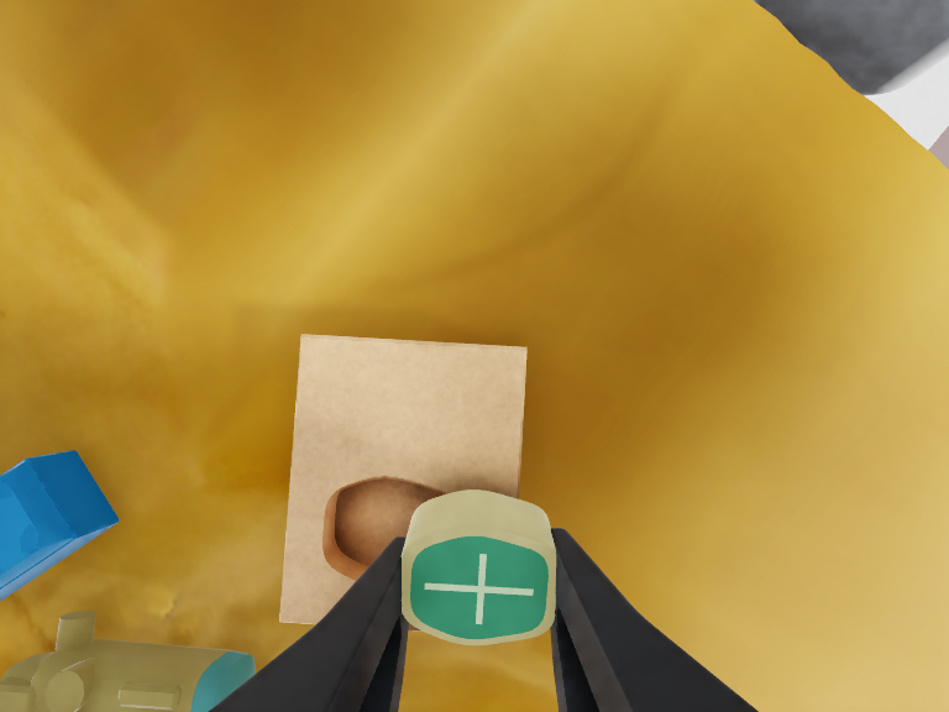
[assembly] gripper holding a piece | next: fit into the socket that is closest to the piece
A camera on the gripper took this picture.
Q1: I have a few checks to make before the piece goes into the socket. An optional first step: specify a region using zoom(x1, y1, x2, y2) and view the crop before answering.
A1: zoom(210, 162, 760, 712)
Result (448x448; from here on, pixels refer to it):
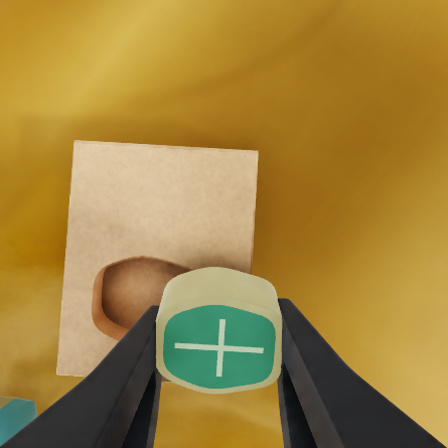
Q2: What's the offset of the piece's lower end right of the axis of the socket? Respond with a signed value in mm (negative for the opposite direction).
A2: 20
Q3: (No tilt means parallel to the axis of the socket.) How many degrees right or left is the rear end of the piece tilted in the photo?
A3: 3° right.
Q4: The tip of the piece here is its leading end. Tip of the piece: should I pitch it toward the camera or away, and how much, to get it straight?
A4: Away, 11°
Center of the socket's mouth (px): (146, 301)
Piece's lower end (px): (218, 311)
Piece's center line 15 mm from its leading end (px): (219, 344)
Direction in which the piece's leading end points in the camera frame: [0.01, -0.15, 0.99]
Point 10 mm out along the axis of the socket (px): (139, 312)
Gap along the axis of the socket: 7 mm
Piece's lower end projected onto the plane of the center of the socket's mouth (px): (218, 302)
